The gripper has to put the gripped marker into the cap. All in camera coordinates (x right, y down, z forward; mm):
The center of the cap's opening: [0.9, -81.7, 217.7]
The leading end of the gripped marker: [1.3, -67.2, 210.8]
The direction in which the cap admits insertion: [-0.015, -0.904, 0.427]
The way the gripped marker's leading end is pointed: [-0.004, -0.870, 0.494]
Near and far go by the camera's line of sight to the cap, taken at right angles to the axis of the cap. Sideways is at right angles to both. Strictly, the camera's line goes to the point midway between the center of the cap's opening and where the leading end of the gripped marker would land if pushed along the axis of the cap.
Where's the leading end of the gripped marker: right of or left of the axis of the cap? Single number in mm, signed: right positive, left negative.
+0.1
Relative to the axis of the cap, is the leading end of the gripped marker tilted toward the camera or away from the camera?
away
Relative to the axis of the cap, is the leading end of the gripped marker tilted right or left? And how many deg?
1° right
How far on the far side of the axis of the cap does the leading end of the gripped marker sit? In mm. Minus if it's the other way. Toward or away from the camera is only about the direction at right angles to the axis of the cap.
0.0
